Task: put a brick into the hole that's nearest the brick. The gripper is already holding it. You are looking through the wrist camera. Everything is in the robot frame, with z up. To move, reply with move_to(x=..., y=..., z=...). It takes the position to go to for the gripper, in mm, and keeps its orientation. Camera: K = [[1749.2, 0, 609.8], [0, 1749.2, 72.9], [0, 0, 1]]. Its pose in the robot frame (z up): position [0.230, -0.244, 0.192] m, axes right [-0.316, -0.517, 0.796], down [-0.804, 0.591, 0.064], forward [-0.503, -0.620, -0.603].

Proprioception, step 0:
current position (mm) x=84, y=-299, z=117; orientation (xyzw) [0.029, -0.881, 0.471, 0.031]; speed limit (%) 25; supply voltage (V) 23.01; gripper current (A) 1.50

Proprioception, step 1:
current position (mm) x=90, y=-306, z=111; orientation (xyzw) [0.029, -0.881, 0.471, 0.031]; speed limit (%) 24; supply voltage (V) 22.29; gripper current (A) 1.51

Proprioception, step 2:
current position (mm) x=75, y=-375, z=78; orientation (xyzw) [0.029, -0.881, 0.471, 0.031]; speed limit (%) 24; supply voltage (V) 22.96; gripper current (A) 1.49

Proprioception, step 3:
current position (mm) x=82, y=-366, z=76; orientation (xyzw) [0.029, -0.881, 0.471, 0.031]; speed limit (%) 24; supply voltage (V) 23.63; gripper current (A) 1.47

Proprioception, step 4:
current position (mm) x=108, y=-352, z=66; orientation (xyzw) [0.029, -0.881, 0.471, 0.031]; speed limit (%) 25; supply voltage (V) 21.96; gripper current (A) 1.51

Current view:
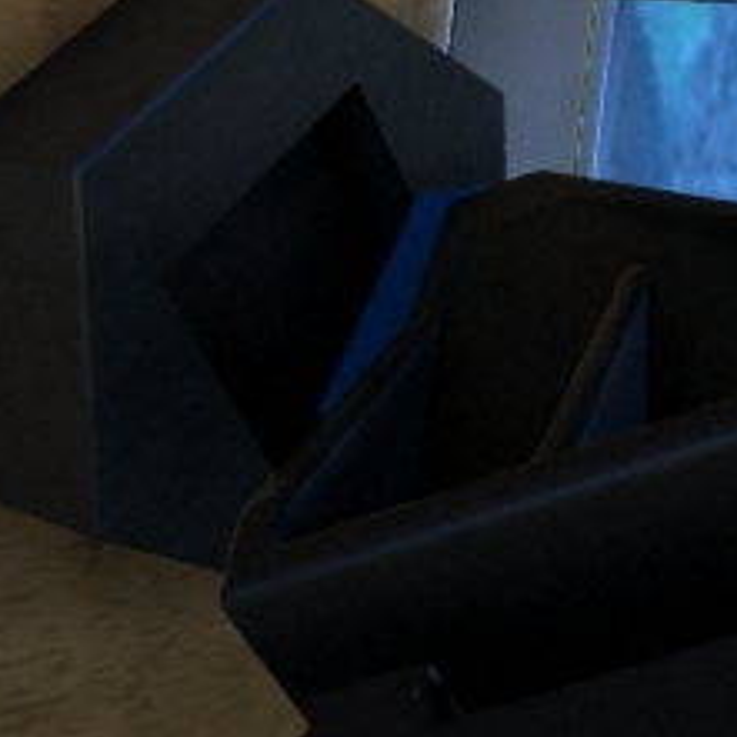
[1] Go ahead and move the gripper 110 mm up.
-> move_to(x=108, y=-352, z=176)
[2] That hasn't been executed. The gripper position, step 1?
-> x=90, y=-306, z=111
